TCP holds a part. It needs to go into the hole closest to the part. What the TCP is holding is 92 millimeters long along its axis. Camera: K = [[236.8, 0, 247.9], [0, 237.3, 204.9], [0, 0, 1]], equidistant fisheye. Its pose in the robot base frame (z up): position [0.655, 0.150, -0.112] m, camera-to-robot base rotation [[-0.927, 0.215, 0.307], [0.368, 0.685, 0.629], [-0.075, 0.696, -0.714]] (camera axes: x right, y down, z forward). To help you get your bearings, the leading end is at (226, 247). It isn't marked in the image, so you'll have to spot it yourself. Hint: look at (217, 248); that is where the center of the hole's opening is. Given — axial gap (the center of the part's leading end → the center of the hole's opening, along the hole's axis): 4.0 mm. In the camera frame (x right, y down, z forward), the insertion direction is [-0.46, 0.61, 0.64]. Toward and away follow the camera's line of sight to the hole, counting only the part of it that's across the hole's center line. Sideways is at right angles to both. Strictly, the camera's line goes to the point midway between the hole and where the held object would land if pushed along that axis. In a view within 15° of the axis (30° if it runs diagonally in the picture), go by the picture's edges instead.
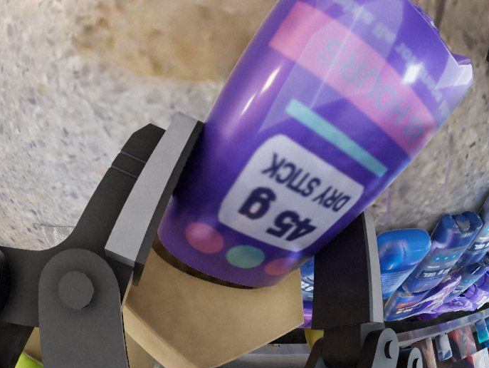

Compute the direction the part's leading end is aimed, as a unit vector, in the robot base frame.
[0.78, 0.62, 0.08]
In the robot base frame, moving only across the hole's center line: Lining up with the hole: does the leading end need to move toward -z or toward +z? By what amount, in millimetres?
1 mm -z
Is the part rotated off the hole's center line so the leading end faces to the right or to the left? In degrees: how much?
0°
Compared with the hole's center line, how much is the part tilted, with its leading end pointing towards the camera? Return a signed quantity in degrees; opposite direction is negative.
5
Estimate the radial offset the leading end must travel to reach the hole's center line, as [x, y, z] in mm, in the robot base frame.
[1.5, -1.8, -1.1]
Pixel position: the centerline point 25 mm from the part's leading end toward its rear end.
(263, 202)
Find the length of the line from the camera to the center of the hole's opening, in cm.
9.1 cm
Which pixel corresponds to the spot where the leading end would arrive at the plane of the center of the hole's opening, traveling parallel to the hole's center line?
(222, 252)
